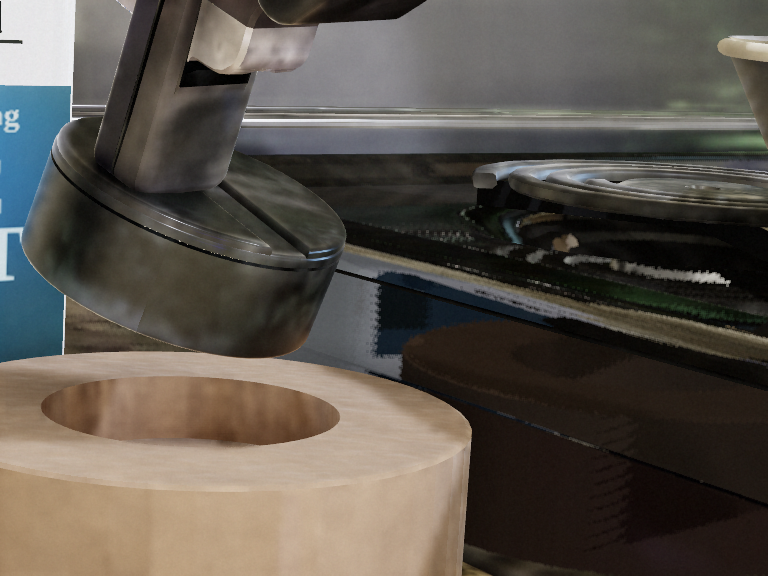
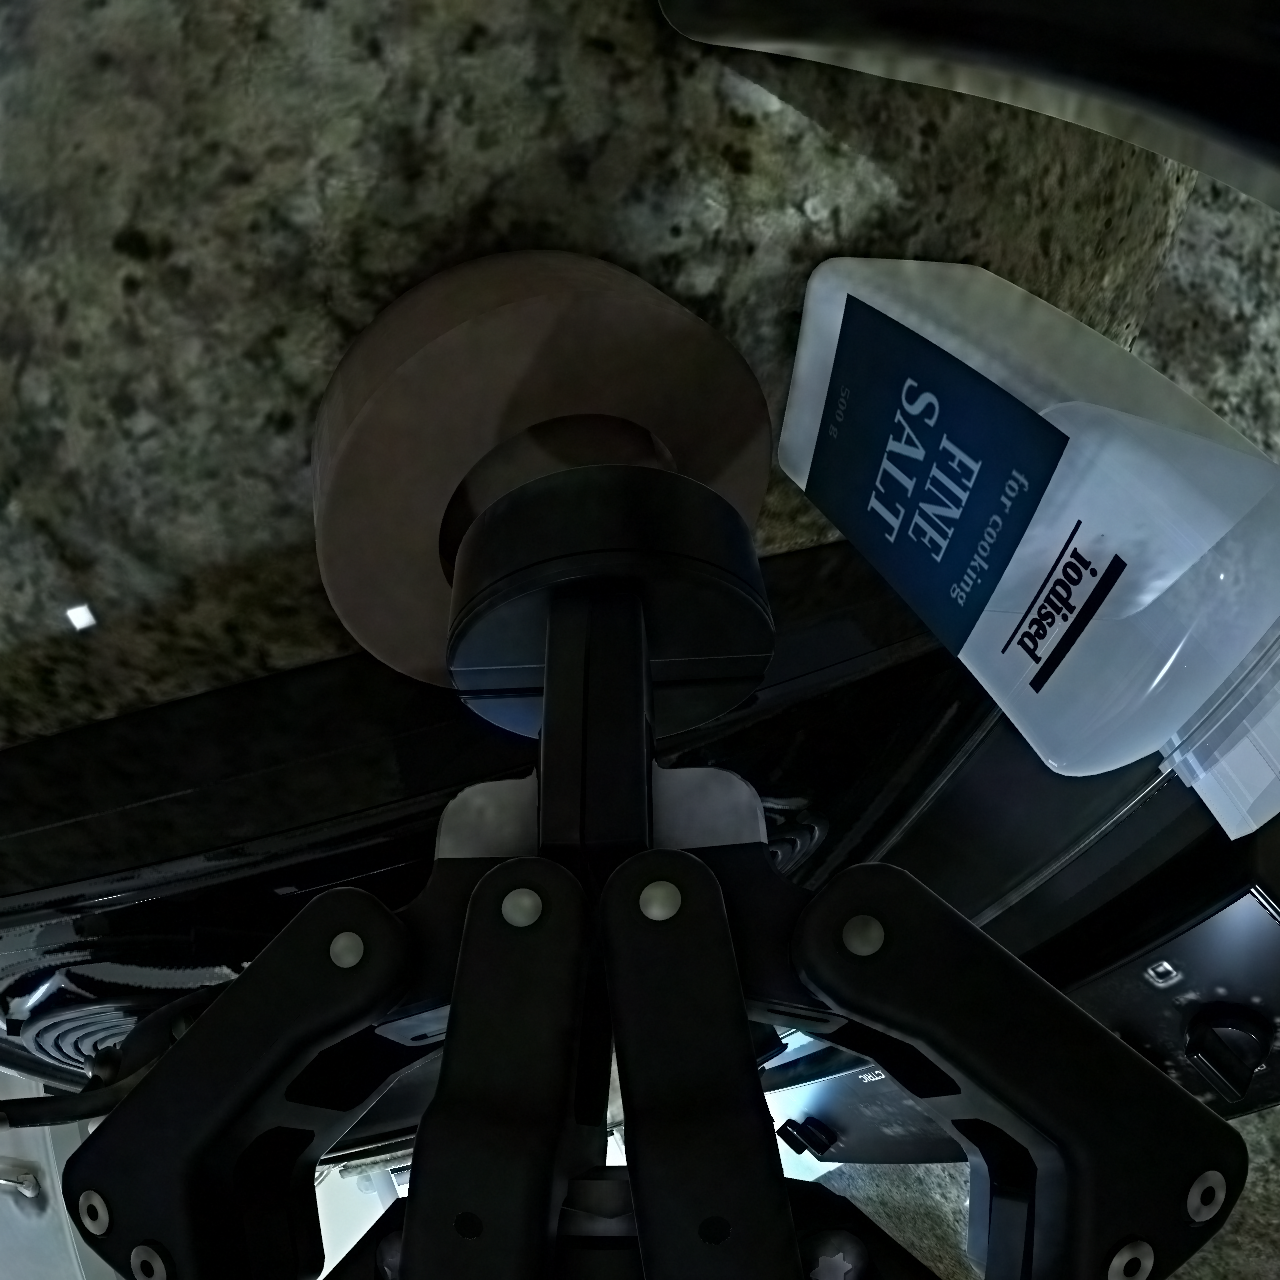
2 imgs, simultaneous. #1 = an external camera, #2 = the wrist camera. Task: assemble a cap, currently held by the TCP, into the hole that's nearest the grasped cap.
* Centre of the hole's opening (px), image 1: [192, 409]
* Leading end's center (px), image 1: [166, 285]
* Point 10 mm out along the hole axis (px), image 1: [194, 357]
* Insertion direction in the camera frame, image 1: [-0.06, 0.98, 0.17]
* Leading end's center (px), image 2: [605, 575]
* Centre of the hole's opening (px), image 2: [565, 529]
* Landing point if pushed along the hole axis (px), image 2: [562, 502]
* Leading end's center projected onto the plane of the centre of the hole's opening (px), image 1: [160, 414]
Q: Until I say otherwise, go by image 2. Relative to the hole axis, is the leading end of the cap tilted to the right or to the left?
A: Right
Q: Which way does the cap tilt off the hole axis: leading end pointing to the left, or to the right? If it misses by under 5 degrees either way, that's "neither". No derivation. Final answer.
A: Right
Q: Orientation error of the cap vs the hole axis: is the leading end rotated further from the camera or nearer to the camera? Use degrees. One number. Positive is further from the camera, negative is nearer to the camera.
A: 0
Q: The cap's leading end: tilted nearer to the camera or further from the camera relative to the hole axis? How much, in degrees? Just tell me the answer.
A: 0 degrees
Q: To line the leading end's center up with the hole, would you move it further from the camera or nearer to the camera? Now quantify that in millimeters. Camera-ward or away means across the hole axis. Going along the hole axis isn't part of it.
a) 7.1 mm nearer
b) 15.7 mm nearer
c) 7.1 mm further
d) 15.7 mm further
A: c
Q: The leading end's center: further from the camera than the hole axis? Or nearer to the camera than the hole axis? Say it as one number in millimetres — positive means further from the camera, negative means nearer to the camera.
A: -7.1
